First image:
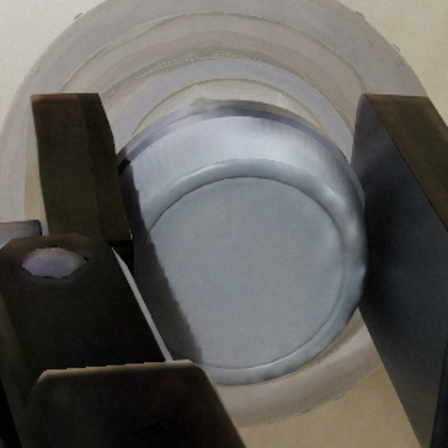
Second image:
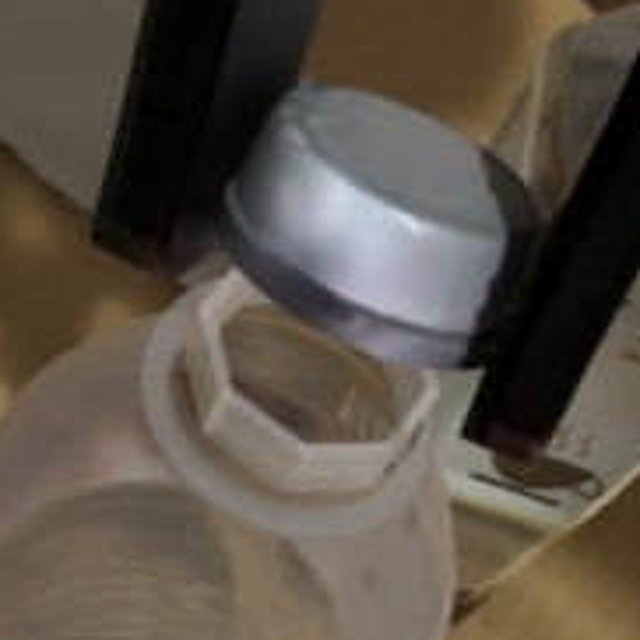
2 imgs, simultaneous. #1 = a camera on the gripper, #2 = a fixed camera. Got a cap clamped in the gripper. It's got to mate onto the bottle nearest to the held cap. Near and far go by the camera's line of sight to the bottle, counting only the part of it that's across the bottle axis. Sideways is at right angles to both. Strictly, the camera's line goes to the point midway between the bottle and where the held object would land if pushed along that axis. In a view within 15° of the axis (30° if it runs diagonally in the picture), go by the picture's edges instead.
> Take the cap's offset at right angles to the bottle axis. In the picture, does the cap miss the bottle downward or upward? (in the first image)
It misses downward in the picture.
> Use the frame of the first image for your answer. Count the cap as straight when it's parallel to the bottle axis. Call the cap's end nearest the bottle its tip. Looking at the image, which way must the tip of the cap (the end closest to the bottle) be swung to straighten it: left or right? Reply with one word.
right
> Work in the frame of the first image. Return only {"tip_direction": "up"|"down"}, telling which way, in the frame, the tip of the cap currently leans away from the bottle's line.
{"tip_direction": "up"}
